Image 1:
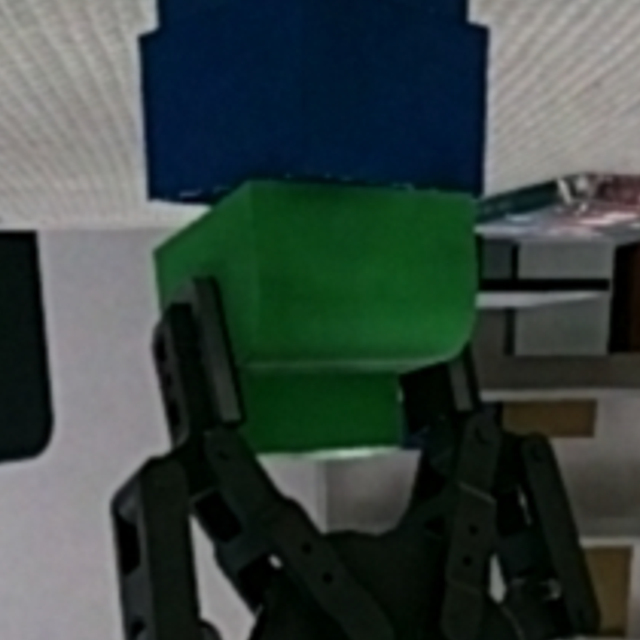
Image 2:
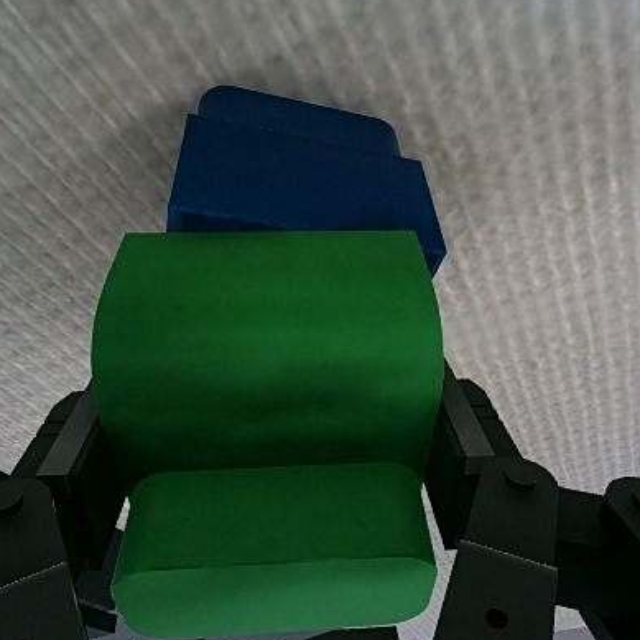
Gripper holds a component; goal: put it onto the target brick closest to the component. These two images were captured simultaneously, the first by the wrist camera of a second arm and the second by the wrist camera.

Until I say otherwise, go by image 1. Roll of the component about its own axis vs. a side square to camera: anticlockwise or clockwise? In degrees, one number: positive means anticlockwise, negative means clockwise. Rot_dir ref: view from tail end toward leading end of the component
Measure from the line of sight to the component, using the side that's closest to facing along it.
-29.7
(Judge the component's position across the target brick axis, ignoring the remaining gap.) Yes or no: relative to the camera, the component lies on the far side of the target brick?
No
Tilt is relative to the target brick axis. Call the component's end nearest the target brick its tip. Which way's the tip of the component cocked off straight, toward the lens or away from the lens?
Away
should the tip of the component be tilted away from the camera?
no
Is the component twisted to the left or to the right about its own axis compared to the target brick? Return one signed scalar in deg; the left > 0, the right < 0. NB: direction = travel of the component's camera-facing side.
12.9
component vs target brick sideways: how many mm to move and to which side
2.3 mm, right
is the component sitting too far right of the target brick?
no
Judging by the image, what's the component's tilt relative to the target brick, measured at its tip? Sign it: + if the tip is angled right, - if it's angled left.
-4.6°
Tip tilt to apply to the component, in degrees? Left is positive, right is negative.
-4.6°
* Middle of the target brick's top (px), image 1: (314, 198)
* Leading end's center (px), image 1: (306, 223)
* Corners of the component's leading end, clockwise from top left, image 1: (151, 250), (250, 179), (474, 193), (348, 256)
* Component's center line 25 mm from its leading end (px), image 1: (315, 325)
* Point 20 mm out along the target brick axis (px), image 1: (315, 282)
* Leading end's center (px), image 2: (278, 340)
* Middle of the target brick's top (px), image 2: (288, 322)
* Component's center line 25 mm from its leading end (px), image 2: (277, 416)
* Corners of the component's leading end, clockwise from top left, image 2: (124, 233), (415, 229), (390, 419), (170, 427)
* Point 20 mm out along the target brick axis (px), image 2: (288, 386)
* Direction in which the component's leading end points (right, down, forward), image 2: [-0.08, -0.63, 0.77]
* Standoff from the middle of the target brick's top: 5.8 mm
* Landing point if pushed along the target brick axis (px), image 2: (278, 323)
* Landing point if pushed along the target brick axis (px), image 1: (305, 198)
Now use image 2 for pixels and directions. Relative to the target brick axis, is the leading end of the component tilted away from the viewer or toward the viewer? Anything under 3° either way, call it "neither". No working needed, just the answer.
Away
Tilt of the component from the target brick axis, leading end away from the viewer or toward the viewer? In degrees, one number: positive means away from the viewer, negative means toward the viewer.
9.2
